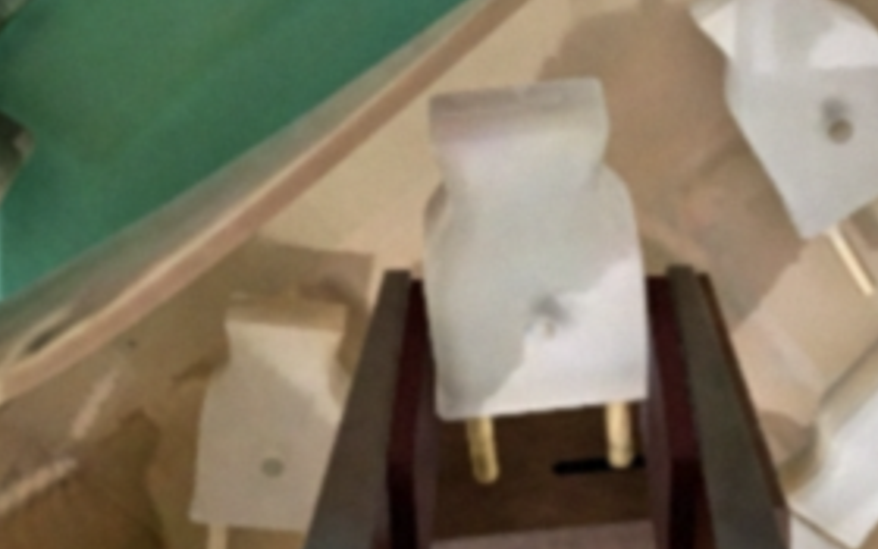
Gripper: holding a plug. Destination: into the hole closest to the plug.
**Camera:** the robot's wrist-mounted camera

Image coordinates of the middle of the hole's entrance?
(631, 461)

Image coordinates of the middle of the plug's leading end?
(553, 468)

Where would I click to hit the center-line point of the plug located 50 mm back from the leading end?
(520, 181)

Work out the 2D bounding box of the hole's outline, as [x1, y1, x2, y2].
[550, 447, 712, 476]

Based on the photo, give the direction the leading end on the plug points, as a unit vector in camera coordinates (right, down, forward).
[0.08, 0.74, 0.66]

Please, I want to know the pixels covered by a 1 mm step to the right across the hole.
6.9

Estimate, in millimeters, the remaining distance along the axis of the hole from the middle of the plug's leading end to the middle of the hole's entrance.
1.7 mm

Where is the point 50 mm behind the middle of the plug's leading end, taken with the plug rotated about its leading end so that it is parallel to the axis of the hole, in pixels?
(521, 136)

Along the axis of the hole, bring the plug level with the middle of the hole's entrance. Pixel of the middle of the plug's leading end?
(554, 478)

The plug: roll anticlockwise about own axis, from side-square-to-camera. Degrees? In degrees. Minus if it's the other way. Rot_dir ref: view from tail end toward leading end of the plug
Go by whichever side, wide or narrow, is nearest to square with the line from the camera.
-1

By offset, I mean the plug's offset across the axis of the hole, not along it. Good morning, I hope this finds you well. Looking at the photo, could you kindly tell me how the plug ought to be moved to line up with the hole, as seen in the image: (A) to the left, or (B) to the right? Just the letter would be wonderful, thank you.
B

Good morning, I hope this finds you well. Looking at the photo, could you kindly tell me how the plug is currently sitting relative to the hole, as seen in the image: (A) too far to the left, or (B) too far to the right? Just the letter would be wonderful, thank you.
A

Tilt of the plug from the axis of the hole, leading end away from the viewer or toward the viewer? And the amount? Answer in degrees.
away, 14 degrees

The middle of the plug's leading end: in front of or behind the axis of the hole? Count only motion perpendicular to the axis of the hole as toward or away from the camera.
in front

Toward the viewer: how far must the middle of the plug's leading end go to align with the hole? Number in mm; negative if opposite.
-2.8

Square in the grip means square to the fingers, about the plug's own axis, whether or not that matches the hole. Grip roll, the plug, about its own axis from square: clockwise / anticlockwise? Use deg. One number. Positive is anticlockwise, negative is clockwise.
3
